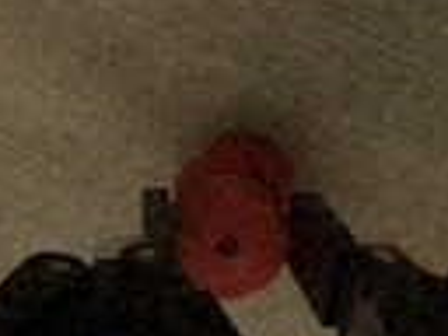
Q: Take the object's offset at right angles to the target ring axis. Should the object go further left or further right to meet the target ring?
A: left
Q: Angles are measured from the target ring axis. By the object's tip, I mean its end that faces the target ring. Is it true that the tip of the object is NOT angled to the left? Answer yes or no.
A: no
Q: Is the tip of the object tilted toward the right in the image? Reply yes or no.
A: no
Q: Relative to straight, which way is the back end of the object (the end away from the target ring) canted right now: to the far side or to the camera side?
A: Camera side
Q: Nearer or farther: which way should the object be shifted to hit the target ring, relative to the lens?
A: Farther
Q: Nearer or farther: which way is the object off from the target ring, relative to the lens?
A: Nearer
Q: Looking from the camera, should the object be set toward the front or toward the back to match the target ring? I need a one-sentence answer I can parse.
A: It should be set toward the back.
